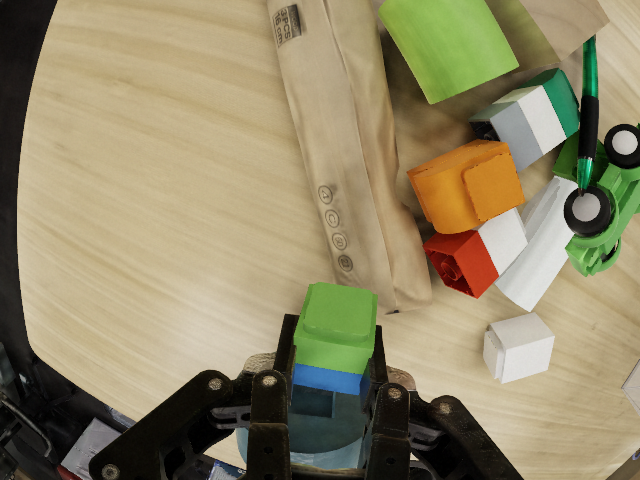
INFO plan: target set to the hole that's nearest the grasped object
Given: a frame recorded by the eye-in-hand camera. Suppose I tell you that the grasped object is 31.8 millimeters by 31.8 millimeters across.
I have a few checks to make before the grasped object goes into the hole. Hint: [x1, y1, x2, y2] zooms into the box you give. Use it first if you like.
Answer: [180, 240, 410, 470]
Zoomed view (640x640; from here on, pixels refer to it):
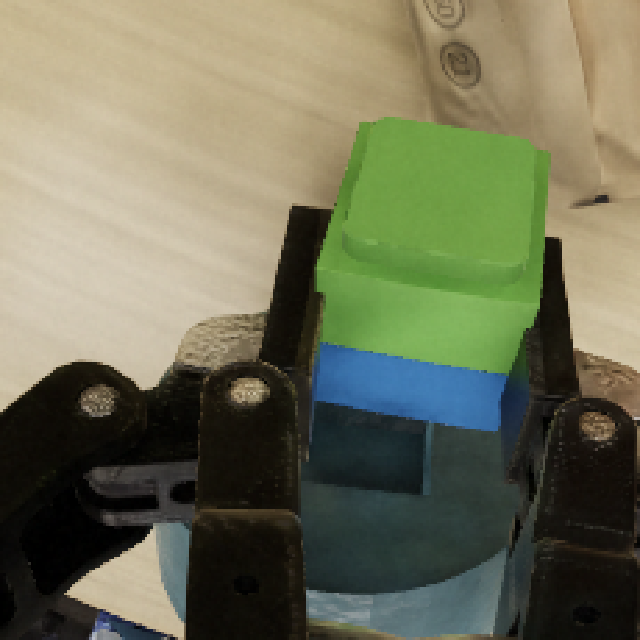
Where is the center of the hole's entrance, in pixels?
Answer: (350, 425)
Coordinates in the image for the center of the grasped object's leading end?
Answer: (420, 344)
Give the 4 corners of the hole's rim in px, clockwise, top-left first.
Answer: (281, 361), (434, 379), (429, 495), (253, 473)
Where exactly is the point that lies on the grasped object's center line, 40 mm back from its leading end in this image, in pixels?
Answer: (443, 199)
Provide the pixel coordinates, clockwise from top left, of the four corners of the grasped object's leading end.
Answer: (352, 263), (514, 290), (497, 433), (314, 400)
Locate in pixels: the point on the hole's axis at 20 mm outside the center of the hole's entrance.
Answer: (357, 352)
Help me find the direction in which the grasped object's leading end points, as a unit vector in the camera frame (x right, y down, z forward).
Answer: [-0.06, 0.82, 0.58]
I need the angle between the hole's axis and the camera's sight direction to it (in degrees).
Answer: 44 degrees
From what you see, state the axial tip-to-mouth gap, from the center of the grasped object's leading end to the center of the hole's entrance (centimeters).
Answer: 2.32 cm
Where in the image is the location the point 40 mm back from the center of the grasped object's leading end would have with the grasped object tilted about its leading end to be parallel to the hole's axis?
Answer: (447, 155)
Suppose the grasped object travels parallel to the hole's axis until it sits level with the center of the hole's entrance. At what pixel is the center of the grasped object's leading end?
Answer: (407, 429)
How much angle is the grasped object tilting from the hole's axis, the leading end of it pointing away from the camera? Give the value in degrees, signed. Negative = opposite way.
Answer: 16
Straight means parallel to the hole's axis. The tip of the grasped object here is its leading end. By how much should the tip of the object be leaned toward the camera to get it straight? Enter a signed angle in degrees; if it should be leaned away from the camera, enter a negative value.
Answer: 16°
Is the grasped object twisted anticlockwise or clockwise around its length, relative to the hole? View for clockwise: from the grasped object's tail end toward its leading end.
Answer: Clockwise
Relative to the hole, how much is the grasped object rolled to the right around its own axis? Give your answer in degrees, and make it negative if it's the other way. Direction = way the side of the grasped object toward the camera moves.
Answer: -5
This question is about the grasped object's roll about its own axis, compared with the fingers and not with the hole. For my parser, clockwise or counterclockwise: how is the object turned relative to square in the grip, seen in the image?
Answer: clockwise
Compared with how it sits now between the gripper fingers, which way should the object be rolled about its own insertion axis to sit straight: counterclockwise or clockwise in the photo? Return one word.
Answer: counterclockwise
